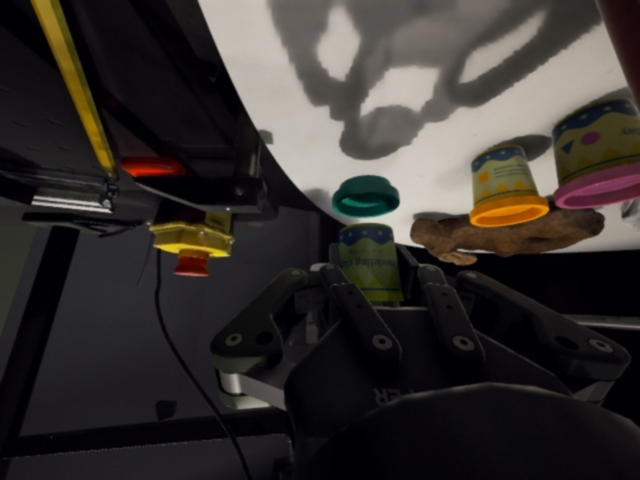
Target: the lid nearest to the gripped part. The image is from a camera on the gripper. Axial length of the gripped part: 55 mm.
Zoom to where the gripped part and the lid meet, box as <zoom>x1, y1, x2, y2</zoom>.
<zoom>250, 150, 450, 350</zoom>
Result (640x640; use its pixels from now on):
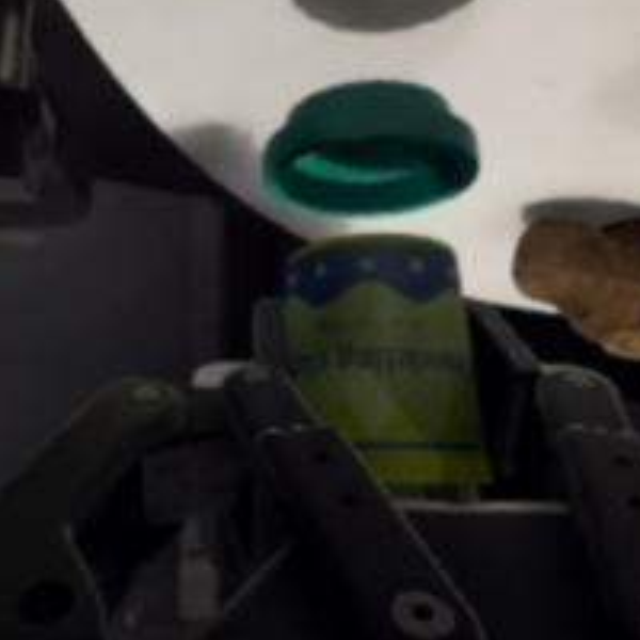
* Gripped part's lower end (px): (370,257)
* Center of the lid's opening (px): (368,182)
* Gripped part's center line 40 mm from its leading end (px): (377,438)
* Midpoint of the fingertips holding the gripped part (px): (366,335)
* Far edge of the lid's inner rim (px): (369,213)
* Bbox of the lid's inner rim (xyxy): [278, 142, 461, 213]
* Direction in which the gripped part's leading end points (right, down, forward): [0.01, -0.97, 0.25]
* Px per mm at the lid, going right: 4.3
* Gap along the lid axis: 21 mm
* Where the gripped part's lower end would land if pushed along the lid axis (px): (367,172)
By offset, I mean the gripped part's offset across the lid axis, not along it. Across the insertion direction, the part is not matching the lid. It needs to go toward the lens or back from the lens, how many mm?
Back from the lens, 6 mm.
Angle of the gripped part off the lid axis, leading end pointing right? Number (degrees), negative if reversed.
-1
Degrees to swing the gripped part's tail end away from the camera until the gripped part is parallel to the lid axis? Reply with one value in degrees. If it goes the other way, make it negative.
0
